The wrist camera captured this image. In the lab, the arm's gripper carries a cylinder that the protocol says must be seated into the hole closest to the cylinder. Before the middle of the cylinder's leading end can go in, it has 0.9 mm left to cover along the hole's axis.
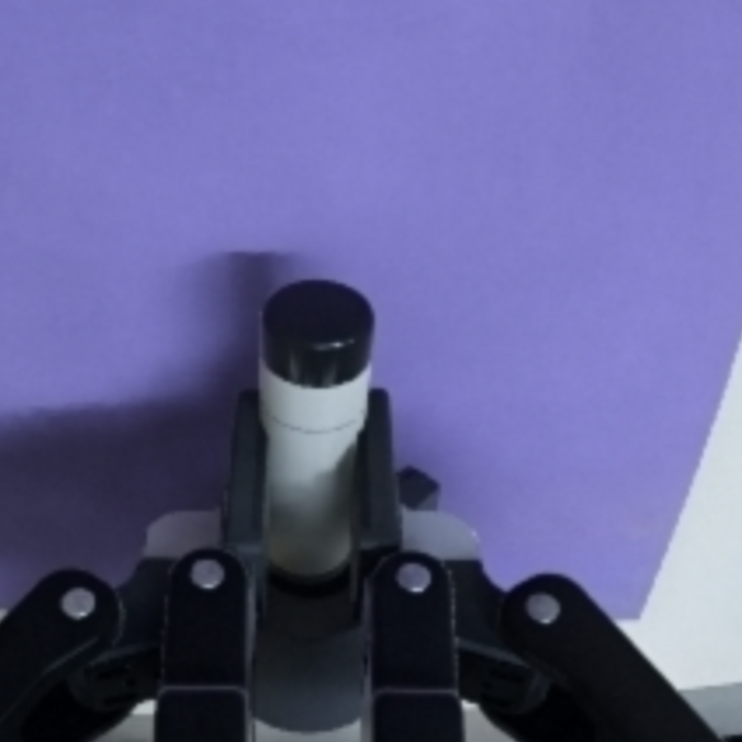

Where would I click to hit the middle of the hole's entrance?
(310, 560)

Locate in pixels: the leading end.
(306, 549)

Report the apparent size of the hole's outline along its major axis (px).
100 px

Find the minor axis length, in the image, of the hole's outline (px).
73 px

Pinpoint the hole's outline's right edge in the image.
(359, 562)

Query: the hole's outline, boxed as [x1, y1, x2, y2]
[260, 525, 359, 598]

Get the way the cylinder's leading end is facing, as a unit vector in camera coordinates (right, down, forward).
[-0.06, 0.72, 0.69]

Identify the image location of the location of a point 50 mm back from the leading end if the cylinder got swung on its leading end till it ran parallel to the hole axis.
(313, 342)

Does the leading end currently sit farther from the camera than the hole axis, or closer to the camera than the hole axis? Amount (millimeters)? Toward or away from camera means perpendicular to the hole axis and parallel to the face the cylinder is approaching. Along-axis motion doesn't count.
farther, 2.3 mm

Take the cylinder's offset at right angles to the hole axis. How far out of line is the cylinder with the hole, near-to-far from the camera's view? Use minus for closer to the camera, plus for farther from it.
+2.3 mm

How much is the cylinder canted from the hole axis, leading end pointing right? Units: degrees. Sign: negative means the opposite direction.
-1

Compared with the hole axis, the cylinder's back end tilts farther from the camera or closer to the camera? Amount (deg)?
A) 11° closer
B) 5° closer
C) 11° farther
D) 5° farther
B

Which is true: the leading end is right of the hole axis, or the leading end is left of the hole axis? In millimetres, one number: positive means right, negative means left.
-0.7
